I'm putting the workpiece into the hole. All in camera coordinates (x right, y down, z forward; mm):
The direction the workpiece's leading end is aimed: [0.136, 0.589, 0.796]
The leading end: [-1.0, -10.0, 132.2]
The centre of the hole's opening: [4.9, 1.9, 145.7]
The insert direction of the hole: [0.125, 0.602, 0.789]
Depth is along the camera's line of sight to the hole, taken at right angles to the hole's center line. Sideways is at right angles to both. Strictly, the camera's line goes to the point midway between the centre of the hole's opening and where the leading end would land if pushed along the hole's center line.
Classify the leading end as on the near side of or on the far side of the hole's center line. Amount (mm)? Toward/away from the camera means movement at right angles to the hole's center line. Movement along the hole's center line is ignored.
far side, 2 mm

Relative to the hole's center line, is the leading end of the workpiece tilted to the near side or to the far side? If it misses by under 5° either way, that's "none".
none

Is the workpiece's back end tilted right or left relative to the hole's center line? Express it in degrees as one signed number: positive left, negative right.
1

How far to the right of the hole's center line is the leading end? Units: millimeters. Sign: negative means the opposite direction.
-3
